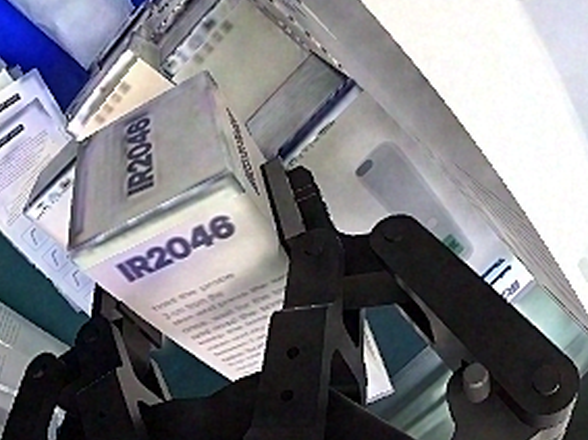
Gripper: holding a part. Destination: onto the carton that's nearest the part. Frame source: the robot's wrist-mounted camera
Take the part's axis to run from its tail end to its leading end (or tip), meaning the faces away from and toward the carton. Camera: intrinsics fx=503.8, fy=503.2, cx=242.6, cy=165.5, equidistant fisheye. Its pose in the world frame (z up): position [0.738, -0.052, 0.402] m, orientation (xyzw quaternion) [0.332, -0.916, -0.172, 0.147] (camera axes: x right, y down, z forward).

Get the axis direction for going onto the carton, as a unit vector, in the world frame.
[0.00, 0.00, -1.00]
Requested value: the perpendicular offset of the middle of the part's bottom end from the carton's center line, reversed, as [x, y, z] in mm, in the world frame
[2.2, -1.3, 0.0]
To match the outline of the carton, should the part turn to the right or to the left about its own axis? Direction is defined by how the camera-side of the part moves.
Left
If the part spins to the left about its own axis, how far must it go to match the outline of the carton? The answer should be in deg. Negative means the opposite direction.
19
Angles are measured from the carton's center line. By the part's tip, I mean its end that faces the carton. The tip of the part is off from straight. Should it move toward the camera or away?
away
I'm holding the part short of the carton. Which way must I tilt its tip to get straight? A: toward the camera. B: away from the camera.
B
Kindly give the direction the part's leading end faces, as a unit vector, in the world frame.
[0.20, -0.18, -0.96]
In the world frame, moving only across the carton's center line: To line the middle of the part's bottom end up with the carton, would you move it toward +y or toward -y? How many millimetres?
-y, 1.3 mm
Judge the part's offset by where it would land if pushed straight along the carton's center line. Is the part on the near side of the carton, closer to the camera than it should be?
No
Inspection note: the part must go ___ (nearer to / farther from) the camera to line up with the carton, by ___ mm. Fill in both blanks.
Nearer to, 2.5 mm
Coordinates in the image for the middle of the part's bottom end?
[257, 253]
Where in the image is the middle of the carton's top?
[239, 196]
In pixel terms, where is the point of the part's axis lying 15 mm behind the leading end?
[265, 282]
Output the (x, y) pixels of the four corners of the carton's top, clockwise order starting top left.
[126, 46], [382, 247], [322, 304], [62, 131]
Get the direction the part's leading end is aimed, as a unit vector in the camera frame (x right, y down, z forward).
[-0.18, -0.64, 0.75]
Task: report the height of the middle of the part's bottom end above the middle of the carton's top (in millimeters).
45.2 mm
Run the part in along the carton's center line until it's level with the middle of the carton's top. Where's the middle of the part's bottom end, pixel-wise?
[241, 201]
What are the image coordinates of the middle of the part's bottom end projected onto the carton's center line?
[256, 248]
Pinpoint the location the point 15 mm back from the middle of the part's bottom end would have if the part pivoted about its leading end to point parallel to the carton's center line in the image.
[264, 275]
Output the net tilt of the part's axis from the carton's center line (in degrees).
15°
